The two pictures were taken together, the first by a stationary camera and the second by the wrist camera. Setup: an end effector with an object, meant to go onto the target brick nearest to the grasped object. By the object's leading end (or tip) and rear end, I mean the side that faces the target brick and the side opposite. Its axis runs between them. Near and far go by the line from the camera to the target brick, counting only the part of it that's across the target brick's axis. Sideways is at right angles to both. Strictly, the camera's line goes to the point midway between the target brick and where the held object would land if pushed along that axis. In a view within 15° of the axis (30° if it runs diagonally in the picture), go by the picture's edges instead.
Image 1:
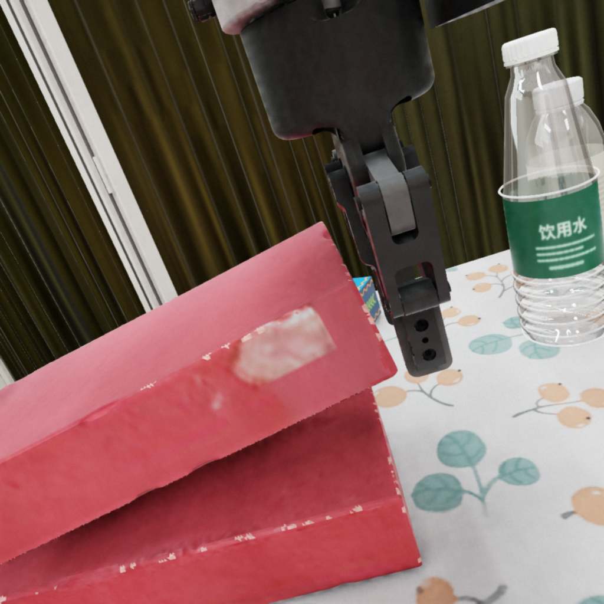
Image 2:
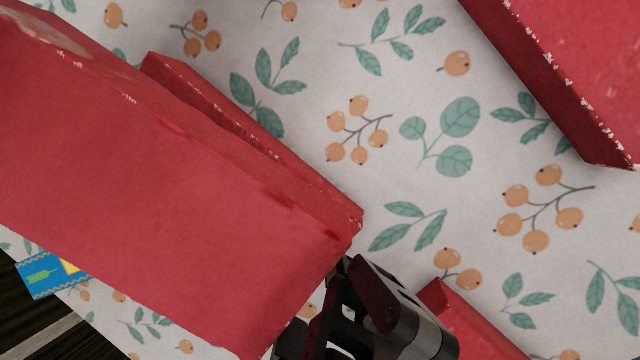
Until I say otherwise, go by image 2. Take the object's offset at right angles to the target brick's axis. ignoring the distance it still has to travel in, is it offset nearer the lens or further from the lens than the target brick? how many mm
further from the lens, 4.5 mm

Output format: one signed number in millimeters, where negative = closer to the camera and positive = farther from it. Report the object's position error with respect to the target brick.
4.5

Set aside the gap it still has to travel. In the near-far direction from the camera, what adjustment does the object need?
Move it nearer the camera.

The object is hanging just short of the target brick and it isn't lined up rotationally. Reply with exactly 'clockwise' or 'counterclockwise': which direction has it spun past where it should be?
counterclockwise

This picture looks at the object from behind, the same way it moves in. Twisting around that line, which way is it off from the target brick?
Counterclockwise.

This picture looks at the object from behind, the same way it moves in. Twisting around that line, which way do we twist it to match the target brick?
Clockwise.

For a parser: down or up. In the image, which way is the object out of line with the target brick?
up

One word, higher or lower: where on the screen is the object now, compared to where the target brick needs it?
higher

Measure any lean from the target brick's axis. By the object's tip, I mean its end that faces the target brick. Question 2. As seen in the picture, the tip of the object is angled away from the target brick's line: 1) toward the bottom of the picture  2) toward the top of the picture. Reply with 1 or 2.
2

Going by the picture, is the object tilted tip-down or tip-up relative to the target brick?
tip-up

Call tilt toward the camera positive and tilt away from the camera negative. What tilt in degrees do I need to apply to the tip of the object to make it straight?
+6.1°

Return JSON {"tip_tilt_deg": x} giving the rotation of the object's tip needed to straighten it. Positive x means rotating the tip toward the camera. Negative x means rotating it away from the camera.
{"tip_tilt_deg": 6.1}
